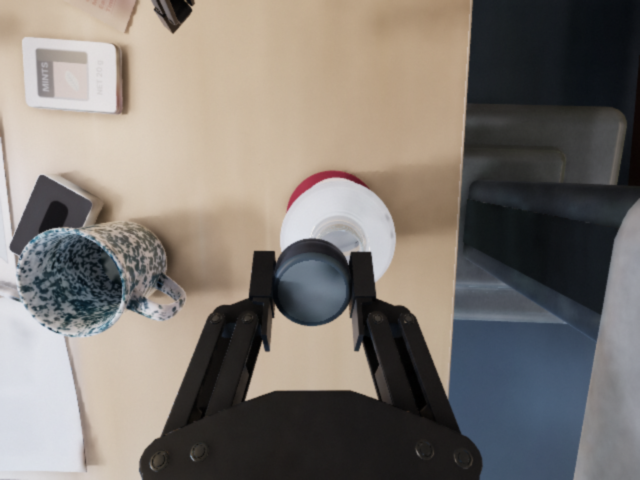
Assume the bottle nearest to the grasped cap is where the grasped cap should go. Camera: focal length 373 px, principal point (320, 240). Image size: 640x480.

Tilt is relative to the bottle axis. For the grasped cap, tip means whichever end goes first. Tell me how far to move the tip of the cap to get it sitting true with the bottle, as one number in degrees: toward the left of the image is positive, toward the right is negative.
-3.1°
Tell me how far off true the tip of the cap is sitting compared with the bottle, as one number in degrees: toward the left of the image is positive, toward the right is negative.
3.1°
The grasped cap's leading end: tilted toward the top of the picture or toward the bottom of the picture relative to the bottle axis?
Up
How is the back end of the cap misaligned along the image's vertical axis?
Tilted down
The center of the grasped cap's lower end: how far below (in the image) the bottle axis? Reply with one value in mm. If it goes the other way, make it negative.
2.9
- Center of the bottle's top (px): (338, 253)
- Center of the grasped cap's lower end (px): (312, 273)
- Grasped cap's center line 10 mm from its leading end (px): (312, 283)
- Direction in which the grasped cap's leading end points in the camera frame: [-0.02, -0.31, 0.95]
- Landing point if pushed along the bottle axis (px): (314, 259)
